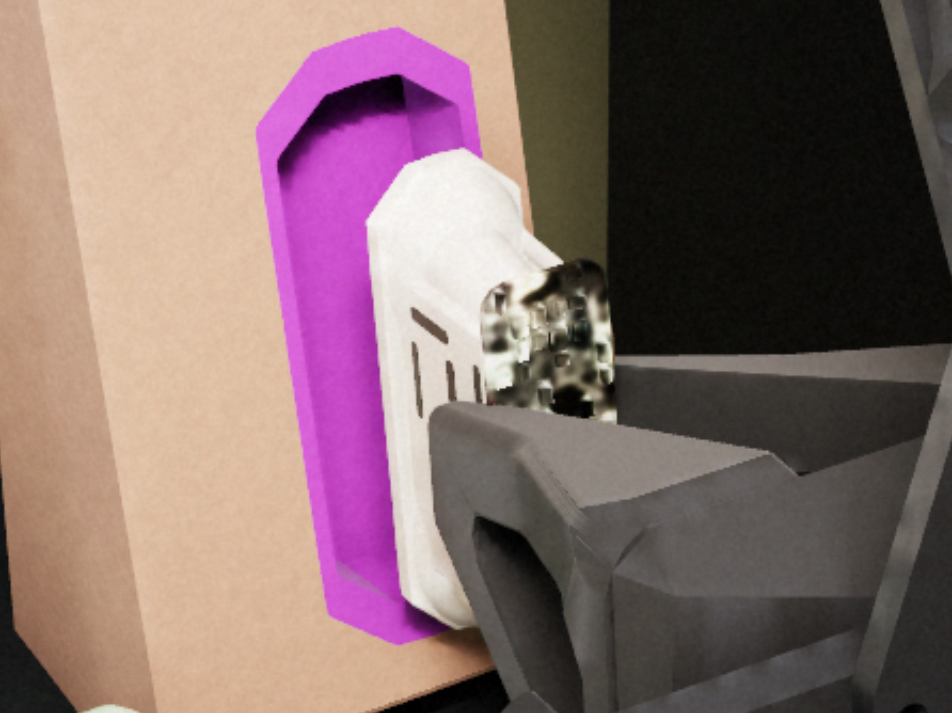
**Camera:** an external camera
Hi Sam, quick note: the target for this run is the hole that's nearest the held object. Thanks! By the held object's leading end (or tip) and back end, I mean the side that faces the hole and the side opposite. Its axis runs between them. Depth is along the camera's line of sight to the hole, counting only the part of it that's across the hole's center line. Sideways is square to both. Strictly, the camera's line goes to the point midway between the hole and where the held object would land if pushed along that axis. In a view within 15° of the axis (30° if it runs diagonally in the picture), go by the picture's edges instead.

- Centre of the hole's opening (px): [397, 343]
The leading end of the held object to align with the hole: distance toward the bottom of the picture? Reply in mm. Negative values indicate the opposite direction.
-1.0
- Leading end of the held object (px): [453, 388]
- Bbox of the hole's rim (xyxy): [282, 80, 508, 595]
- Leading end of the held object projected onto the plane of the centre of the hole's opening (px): [416, 365]
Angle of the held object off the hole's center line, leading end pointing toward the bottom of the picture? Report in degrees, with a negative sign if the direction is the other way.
-4
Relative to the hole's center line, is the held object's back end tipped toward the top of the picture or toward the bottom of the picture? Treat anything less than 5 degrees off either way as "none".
none
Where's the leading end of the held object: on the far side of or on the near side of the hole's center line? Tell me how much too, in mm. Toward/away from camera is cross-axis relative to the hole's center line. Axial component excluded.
Far side, 3.6 mm
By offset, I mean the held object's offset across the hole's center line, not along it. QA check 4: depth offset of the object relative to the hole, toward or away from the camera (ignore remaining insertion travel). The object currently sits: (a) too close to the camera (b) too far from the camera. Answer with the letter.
b
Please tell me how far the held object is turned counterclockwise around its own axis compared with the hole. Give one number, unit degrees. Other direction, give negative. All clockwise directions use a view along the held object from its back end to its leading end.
-1
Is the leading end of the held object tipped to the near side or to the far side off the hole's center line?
Near side
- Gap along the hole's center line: 8.5 mm
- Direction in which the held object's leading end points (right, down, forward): [-0.45, -0.34, 0.82]
